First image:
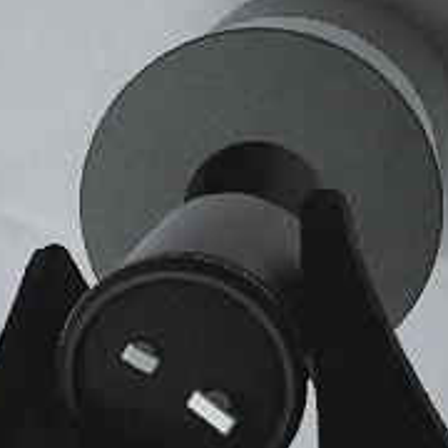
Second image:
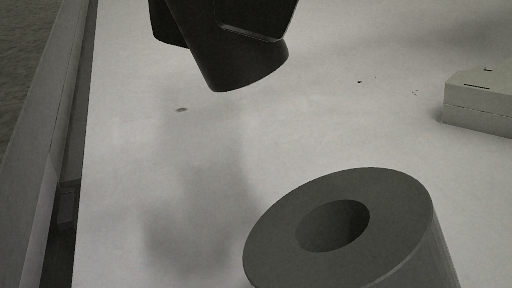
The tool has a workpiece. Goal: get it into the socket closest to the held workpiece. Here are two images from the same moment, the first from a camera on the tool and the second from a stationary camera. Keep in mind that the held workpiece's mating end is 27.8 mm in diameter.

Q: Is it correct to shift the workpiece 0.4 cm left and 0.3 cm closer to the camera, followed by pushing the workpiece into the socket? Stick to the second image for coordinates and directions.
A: Not yet. That move goes the wrong way. Move the workpiece 0.4 cm right and 0.3 cm closer to the camera. Then push it straight in.
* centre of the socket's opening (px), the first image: (255, 213)
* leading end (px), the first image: (233, 284)
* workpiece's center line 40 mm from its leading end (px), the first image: (183, 372)
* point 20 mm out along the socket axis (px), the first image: (242, 235)
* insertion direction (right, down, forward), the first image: [0.22, -0.26, 0.94]
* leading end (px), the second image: (250, 72)
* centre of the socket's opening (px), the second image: (331, 224)
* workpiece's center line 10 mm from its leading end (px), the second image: (237, 43)
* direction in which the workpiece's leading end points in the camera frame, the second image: [0.40, 0.82, 0.41]
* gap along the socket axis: 6.3 cm
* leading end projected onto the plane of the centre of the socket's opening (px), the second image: (320, 224)
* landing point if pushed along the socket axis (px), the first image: (277, 203)
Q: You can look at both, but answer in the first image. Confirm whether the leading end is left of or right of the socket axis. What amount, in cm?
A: right, 0.4 cm
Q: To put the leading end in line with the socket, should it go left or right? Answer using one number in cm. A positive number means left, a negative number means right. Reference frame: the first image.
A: 0.4
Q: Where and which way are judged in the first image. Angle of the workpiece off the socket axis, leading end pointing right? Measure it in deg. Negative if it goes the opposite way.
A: 0
